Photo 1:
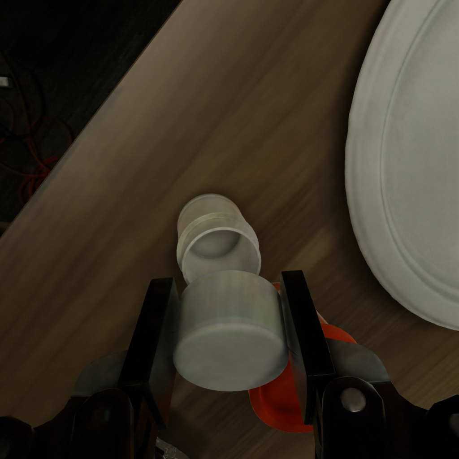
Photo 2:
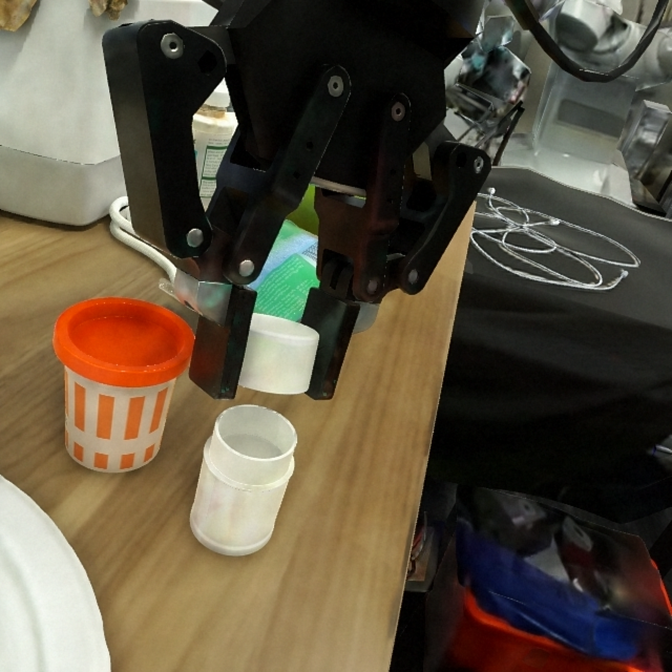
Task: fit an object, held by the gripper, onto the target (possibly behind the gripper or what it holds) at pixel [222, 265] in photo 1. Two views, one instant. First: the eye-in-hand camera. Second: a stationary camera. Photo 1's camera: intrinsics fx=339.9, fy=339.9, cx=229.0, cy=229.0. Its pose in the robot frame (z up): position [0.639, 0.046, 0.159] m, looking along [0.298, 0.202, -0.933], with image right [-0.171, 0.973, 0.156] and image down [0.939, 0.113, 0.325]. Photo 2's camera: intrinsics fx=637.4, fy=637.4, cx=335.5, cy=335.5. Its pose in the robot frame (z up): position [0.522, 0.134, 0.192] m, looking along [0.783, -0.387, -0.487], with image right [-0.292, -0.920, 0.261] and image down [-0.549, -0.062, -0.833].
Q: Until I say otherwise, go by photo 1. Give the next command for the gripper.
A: Swing the object's rear end 12 degrees to the right and 16 degrees toward the viewer, pivoting on its leading end. Shift the object 1.6 mm to the right and 5.3 mm toward the viewer. Then push it straight on.
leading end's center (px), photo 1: (230, 306)
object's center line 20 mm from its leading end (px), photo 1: (231, 364)
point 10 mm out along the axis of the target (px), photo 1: (226, 278)
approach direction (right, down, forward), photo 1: [-0.16, -0.32, 0.93]
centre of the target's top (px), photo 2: (256, 430)
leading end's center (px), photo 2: (262, 378)
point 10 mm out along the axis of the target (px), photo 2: (262, 408)
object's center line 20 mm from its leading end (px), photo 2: (274, 322)
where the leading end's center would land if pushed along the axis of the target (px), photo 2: (251, 420)
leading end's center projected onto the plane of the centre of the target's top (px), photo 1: (222, 279)
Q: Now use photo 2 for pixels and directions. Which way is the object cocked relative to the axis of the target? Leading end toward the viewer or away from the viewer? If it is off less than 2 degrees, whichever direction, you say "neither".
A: toward
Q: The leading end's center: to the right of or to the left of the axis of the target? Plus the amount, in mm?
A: left, 2.7 mm
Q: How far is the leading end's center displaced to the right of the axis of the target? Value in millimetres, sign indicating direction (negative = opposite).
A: -2.7
